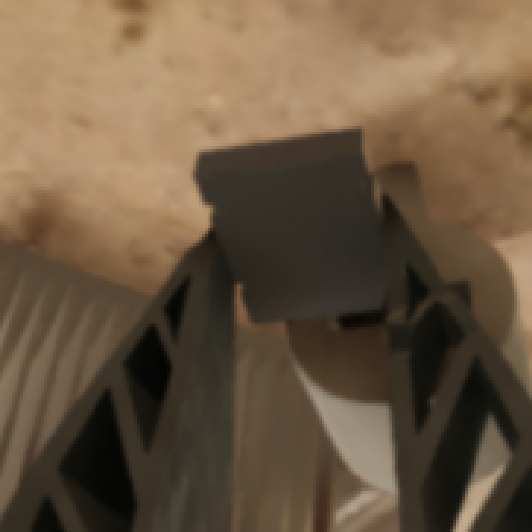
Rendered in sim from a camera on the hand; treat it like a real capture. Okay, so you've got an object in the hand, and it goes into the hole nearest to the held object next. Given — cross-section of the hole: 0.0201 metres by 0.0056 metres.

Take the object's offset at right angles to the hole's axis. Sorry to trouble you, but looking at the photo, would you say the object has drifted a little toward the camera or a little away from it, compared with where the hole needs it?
toward
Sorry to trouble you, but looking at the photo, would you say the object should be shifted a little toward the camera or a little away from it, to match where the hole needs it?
away
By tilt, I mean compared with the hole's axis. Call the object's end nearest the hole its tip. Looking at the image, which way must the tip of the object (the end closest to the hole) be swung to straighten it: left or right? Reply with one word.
right
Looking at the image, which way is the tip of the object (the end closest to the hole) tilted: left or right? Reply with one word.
left
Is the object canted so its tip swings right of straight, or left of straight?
Left
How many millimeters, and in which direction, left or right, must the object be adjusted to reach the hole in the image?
9.1 mm, right
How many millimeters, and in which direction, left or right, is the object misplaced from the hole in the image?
9.1 mm, left
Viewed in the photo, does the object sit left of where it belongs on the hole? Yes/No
Yes
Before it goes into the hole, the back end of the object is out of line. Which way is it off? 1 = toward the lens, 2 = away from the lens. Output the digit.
2
